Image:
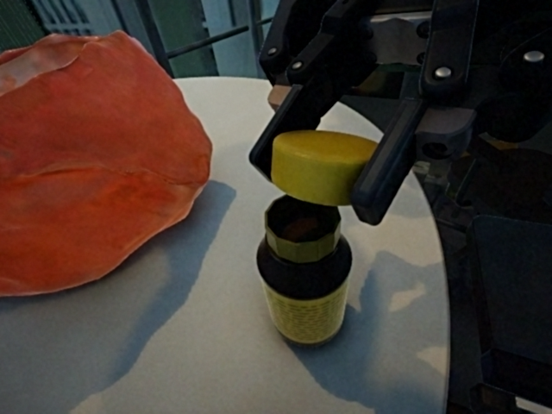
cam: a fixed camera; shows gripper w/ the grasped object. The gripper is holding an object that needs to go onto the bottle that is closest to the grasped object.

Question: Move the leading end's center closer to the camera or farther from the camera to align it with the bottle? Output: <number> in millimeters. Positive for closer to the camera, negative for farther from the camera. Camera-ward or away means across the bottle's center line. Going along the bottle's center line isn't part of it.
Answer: -3.5
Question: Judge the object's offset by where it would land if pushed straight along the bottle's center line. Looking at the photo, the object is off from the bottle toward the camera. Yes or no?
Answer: Yes
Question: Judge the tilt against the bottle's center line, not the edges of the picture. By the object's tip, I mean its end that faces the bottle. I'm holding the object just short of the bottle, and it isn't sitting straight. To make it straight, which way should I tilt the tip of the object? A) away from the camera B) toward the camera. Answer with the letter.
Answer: A
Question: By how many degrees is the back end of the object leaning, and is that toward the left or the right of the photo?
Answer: 8°, toward the right.
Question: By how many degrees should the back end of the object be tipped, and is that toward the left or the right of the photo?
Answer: 8°, toward the left.
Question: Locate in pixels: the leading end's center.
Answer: (323, 182)
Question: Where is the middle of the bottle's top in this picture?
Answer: (301, 215)
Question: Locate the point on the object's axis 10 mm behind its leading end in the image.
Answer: (327, 158)
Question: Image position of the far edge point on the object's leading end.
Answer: (319, 165)
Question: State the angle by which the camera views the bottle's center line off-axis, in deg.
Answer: 45
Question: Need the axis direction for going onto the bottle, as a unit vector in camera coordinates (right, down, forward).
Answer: [0.11, 0.72, 0.68]
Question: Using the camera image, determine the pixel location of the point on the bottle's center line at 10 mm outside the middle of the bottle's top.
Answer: (300, 199)
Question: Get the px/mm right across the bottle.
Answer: 2.1
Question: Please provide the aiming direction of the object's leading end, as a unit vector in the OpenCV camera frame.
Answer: [-0.06, 0.88, 0.48]
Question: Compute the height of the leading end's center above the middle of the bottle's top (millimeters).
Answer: 21.6
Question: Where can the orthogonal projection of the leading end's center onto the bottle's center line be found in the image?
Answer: (299, 178)
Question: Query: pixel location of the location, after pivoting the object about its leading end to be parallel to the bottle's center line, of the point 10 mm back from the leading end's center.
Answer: (324, 161)
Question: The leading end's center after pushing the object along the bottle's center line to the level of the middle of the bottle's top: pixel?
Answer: (322, 220)
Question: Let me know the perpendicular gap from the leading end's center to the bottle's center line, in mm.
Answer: 10.3
